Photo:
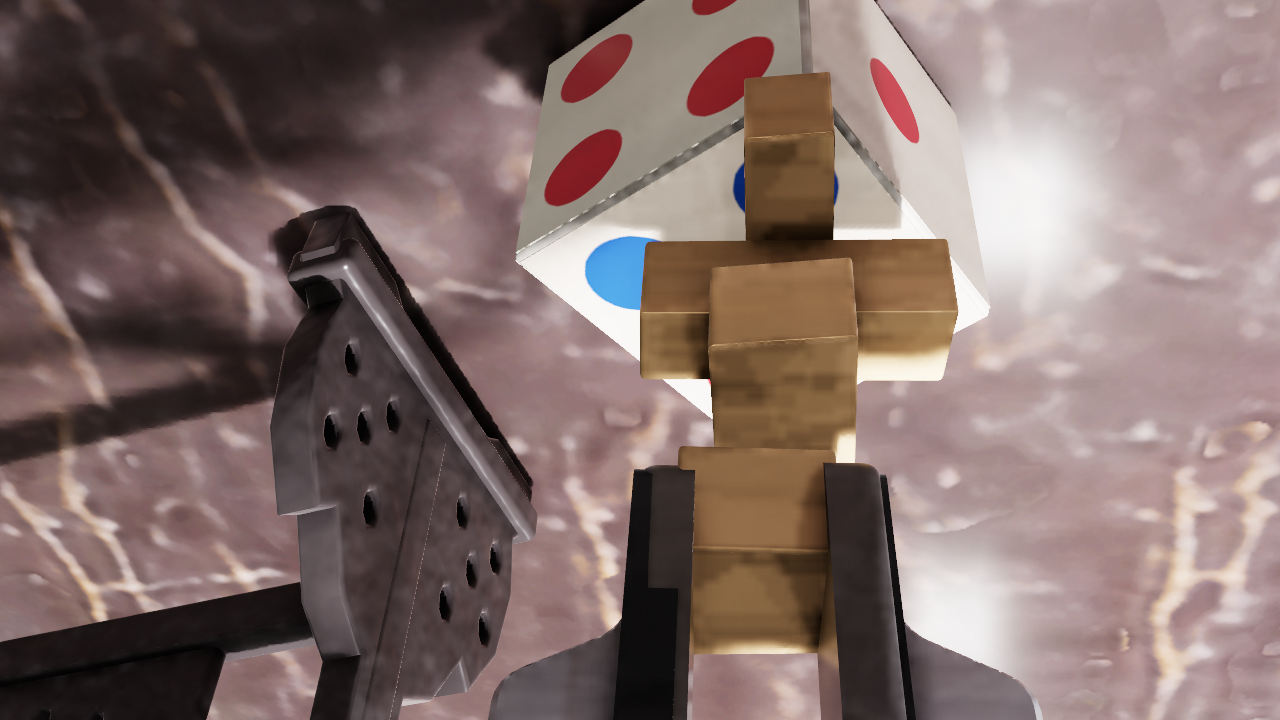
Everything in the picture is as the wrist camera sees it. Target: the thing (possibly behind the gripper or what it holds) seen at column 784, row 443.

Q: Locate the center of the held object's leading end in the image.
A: (759, 499)
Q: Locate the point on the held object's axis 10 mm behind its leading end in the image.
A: (760, 568)
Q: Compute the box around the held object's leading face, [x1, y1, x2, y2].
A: [678, 440, 835, 554]
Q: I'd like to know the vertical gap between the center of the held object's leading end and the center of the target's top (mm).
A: 13.6 mm
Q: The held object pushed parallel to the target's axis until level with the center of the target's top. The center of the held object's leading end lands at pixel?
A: (758, 415)
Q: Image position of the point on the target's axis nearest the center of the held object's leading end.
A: (786, 528)
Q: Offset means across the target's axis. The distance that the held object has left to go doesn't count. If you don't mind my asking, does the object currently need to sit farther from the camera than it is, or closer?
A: farther
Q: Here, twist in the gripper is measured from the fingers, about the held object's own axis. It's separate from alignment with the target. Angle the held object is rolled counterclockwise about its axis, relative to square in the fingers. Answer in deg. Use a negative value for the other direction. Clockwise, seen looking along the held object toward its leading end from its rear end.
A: +3.2
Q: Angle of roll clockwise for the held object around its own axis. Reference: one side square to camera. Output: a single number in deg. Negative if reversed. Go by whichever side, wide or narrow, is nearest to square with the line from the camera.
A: -1.0
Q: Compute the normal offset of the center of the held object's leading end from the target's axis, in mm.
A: 6.2 mm
